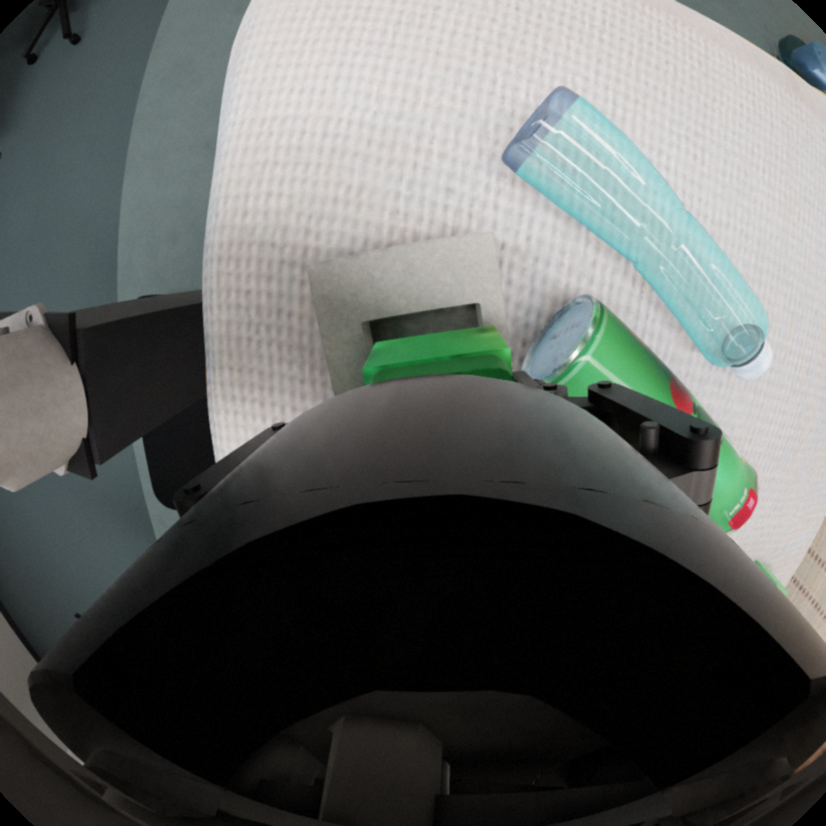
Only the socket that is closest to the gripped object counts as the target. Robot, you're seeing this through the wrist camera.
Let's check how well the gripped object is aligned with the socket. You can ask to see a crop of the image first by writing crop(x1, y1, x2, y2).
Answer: crop(240, 250, 560, 570)
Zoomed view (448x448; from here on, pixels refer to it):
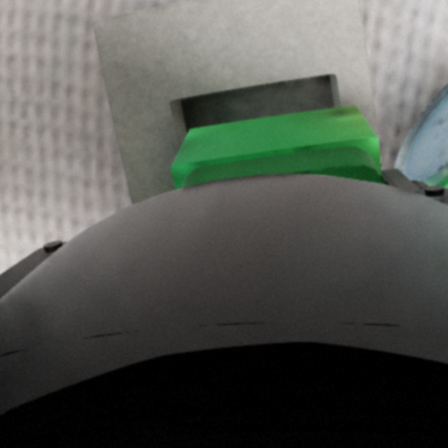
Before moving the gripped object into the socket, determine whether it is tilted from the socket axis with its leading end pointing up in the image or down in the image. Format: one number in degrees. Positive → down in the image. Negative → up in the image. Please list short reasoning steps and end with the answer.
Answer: Leading end at (284, 194)
10 mm back along its center line: (284, 205)
If it were straight, that would be at (284, 202)
The difference has a component of 2.9 px down in the image
At about 2.63 px/mm, that's 2.9 / 2.63 = 1.1 mm
Its back end leans asin(1.1 / 10) = 6° that way, so its leading end points up in the image
=> -6
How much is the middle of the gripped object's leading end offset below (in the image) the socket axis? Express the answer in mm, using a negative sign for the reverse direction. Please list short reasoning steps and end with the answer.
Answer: Leading end at (284, 194), socket at (265, 167)
Gap along the axis ≈ 4.3 mm
Pushed straight in, it lands at (283, 191)
Its miss has a component of 23.8 px down in the image
Scale that way ≈ 2.5 px/mm
Offset = 23.8 / 2.5 = 9.5 mm
=> 9.5
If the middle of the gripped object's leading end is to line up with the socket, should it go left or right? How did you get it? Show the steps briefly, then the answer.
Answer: Leading end at (284, 194), socket at (265, 167)
Gap along the axis ≈ 4.3 mm
Pushed straight in, it lands at (283, 191)
Its miss has a component of 18.5 px right
Scale that way ≈ 2.6 px/mm
Offset = 18.5 / 2.6 = 7.1 mm
=> left
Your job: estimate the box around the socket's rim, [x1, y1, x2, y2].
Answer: [169, 73, 356, 254]
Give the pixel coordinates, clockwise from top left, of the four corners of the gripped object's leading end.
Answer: (188, 129), (357, 104), (369, 254), (219, 273)
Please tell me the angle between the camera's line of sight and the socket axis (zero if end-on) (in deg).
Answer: 13°
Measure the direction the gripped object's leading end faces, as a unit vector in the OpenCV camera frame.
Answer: [0.04, -0.44, 0.90]
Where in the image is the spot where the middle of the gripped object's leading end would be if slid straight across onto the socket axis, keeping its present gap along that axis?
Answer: (265, 169)
